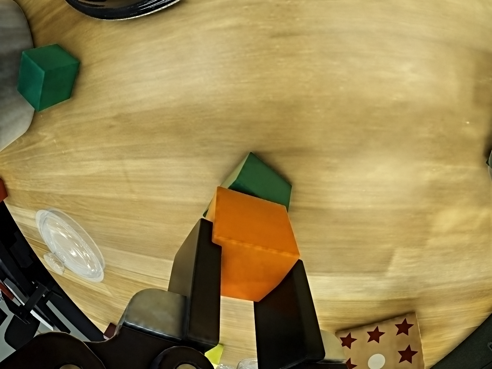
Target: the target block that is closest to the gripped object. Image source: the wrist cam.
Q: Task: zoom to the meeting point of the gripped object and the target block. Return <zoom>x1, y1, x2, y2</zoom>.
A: <zoom>180, 110, 360, 290</zoom>
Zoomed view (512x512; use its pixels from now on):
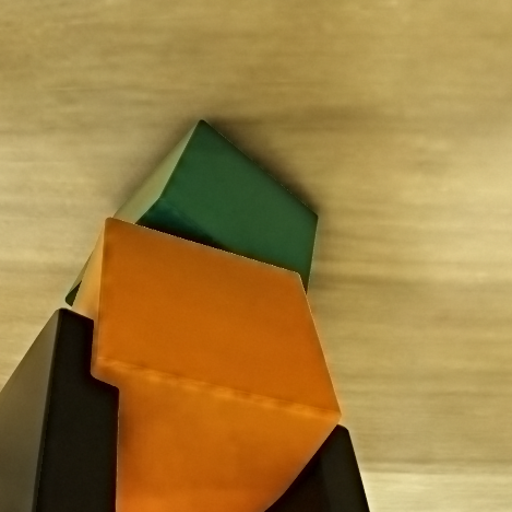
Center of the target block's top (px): [178, 308]
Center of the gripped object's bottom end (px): [170, 320]
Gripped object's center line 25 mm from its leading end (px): [179, 468]
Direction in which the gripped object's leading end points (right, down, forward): [-0.06, -0.52, 0.85]
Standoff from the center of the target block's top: 5 mm
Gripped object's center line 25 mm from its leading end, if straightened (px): [113, 465]
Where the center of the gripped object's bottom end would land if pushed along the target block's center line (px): [179, 296]
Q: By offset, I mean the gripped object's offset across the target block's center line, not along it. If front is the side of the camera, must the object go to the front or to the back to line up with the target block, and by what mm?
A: To the back, 2 mm.
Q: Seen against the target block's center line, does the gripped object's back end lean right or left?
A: Right
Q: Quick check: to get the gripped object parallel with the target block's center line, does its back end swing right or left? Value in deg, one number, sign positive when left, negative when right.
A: 15
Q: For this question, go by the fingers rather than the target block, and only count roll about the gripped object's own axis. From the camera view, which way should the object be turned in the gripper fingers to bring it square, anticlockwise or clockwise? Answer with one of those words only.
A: clockwise
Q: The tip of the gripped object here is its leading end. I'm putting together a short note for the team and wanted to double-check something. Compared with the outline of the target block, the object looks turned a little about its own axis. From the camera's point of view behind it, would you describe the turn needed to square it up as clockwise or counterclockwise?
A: Clockwise
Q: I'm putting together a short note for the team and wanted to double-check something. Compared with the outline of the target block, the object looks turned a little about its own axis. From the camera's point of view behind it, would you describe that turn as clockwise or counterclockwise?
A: Counterclockwise
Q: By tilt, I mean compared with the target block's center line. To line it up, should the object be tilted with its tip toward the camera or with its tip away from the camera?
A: Tilt it 6° with its tip toward the camera.
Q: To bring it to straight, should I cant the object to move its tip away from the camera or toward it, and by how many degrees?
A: Tip toward the camera, 6°
